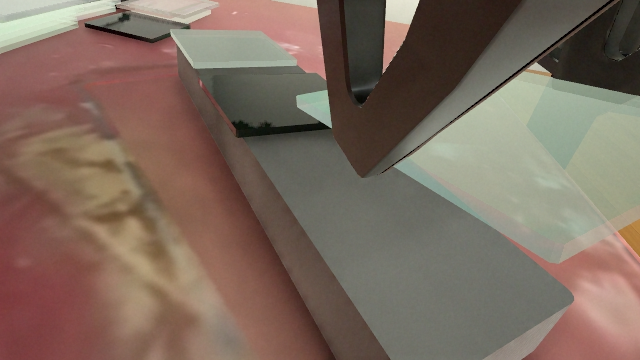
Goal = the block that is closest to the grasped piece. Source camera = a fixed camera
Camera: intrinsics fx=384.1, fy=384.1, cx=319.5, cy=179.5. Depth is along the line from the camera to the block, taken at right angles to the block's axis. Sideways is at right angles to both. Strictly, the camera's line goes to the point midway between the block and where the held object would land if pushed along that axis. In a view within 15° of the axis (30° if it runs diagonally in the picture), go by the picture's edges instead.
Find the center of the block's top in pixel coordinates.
(383,206)
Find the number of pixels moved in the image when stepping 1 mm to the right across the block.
3.6
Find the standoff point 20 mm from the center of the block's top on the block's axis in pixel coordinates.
(401,145)
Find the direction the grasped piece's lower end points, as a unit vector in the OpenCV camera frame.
[0.04, 0.88, 0.47]
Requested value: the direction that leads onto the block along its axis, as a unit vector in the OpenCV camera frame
[-0.15, 0.82, 0.56]
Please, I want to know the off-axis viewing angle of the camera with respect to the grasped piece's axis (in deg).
71
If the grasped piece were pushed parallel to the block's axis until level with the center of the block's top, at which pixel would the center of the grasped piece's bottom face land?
(451,226)
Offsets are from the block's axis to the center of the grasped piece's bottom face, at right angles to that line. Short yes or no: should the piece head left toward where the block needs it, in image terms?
Yes
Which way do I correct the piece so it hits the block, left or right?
left
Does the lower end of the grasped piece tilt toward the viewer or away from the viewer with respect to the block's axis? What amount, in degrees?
1° toward
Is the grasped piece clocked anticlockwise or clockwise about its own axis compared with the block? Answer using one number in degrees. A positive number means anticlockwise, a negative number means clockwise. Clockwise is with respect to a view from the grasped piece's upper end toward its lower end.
-1
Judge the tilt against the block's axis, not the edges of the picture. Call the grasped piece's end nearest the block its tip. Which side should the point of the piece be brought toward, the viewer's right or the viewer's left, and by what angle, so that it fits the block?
The viewer's left, 12°
